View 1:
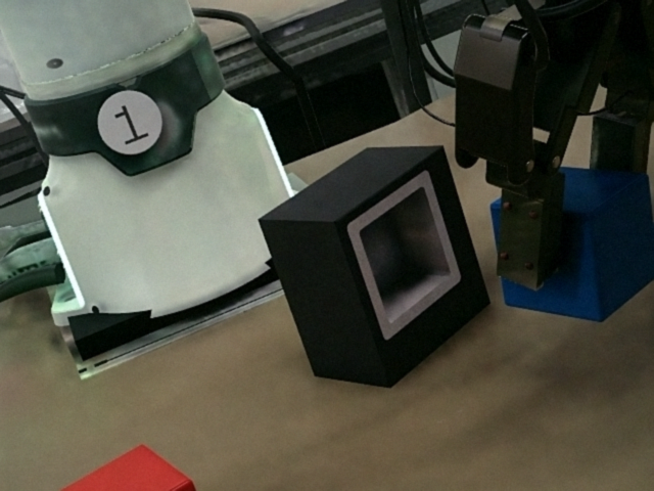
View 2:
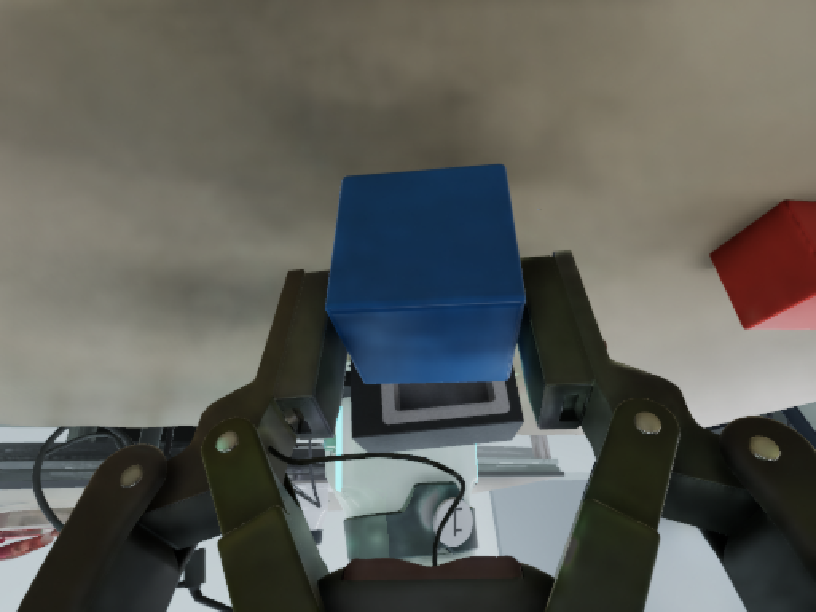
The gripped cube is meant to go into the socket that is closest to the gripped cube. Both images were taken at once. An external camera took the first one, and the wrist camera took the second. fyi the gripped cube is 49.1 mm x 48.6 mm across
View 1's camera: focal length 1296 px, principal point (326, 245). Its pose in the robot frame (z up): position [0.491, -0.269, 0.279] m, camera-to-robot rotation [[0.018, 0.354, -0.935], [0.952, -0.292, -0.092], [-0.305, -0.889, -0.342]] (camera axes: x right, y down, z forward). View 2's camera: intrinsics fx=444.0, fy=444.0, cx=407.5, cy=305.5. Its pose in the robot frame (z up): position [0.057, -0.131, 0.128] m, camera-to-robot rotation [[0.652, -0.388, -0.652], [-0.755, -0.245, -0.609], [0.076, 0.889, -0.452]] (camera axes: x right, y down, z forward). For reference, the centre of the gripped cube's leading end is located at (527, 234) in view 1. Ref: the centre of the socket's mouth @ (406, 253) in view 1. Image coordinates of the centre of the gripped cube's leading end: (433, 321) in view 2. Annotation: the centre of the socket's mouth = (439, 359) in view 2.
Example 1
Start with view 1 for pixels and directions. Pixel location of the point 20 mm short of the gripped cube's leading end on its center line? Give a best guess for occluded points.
(565, 239)
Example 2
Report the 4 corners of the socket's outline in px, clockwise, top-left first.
(358, 231), (423, 184), (451, 274), (389, 324)
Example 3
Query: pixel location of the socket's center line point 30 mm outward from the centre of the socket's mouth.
(454, 256)
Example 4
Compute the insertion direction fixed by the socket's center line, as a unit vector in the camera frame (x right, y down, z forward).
[-0.70, -0.03, 0.71]
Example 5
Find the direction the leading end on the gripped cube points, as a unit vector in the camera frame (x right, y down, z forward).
[-0.73, -0.11, 0.67]
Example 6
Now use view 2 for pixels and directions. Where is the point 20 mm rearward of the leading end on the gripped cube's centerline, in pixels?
(430, 290)
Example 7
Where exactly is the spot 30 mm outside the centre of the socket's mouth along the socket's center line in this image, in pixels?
(437, 337)
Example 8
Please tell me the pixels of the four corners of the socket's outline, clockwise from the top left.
(388, 321), (480, 311), (495, 401), (394, 411)
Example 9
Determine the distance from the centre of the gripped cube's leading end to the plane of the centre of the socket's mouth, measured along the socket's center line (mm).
75
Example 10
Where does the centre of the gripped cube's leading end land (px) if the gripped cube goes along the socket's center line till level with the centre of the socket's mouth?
(439, 382)
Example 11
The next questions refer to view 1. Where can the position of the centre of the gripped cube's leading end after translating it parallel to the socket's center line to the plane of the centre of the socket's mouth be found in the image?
(400, 229)
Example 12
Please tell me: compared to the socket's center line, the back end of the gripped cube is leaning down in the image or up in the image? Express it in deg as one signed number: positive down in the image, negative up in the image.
+5
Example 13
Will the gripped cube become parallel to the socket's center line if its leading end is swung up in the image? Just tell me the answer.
No
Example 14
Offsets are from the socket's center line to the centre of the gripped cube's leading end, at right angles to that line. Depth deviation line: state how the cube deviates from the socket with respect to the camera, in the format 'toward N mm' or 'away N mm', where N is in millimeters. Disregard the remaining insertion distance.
toward 5 mm
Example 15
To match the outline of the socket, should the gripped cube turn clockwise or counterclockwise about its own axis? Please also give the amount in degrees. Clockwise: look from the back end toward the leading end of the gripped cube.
5° counterclockwise
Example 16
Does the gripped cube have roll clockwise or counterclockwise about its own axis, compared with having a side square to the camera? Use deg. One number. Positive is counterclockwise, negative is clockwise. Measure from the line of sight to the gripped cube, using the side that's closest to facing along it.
+27
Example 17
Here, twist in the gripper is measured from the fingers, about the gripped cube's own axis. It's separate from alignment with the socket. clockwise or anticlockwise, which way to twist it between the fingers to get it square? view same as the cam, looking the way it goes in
anticlockwise
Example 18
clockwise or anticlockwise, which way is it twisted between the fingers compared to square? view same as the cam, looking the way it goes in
clockwise
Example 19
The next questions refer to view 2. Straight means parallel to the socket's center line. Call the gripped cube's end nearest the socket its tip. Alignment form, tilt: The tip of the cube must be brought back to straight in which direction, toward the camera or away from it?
The tip must be brought back 5° away from the camera.
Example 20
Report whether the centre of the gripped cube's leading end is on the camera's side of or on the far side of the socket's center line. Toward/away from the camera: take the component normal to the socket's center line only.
Camera's side
